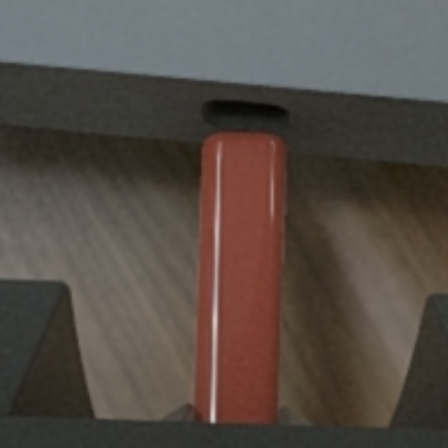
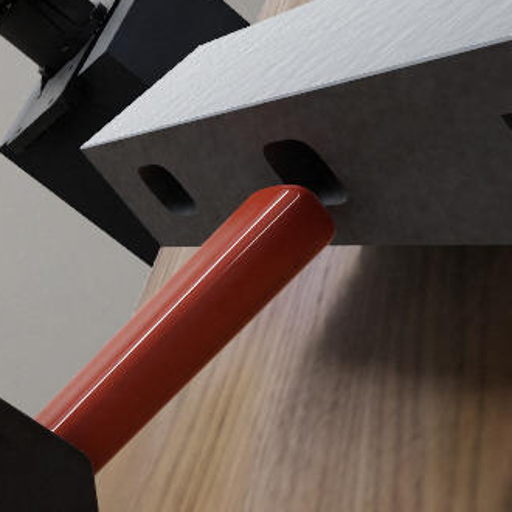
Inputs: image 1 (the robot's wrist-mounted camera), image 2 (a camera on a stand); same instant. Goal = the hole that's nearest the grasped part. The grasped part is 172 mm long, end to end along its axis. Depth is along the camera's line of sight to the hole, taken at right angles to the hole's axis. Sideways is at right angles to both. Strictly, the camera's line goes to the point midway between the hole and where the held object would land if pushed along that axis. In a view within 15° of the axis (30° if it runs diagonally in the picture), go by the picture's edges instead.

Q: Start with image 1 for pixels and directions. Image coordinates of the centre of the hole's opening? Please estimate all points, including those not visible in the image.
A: [245, 116]
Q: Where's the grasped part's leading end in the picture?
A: [244, 138]
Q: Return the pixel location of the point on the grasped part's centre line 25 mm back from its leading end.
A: [241, 240]
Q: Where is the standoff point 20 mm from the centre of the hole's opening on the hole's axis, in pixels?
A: [235, 194]
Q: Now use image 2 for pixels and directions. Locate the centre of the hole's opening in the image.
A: [303, 173]
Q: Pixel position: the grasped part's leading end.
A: [303, 204]
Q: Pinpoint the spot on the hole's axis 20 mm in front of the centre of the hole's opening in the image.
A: [224, 248]
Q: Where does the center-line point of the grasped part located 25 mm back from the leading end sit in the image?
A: [208, 302]
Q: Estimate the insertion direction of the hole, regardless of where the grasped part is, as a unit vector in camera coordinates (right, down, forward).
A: [0.66, -0.63, 0.41]
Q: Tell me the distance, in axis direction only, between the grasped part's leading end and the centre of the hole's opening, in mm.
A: 3.8
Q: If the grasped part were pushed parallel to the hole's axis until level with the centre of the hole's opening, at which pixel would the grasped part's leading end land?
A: [318, 190]
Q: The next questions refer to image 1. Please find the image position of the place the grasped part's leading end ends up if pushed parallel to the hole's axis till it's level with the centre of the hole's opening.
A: [246, 124]
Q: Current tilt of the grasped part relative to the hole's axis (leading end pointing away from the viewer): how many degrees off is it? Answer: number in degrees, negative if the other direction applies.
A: 0
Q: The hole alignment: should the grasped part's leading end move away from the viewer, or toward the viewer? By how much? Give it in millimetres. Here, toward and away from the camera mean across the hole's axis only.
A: 4.1 mm toward
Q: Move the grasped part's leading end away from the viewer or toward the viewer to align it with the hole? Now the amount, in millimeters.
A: 4.1 mm toward
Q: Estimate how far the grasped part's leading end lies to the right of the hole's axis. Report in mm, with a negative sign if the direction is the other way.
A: +0.5
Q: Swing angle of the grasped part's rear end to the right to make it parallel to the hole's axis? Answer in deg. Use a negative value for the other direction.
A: -5
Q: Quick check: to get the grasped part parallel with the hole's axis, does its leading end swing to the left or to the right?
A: Right
